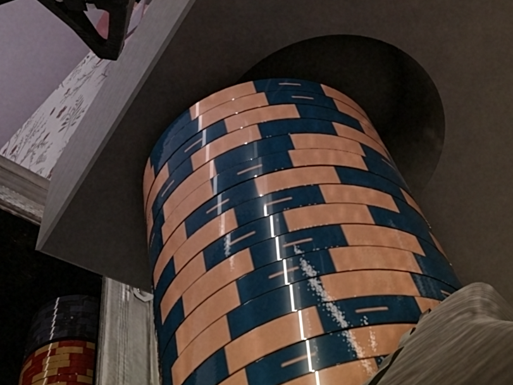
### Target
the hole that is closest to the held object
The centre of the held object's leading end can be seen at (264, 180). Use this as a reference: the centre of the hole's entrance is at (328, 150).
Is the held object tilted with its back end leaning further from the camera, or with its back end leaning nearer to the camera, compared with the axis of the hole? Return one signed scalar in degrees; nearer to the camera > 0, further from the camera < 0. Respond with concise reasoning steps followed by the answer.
If it were straight, the held object would be seen about 34° from end-on
It's seen about 42° from end-on
Its back end leans 42 - 34 = 8° further from the camera, so its leading end points nearer to the camera
Answer: -8

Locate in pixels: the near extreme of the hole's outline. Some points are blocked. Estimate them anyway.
(291, 43)

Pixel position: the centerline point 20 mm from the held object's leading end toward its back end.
(292, 272)

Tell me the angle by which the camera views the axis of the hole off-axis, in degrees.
34°

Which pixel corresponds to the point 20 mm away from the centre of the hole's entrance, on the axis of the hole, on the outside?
(361, 220)

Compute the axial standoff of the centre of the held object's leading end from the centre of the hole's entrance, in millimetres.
3.3 mm

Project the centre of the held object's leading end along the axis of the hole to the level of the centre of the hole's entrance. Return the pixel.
(261, 170)

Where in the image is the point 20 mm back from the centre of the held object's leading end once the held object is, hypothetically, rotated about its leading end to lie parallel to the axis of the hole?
(287, 258)
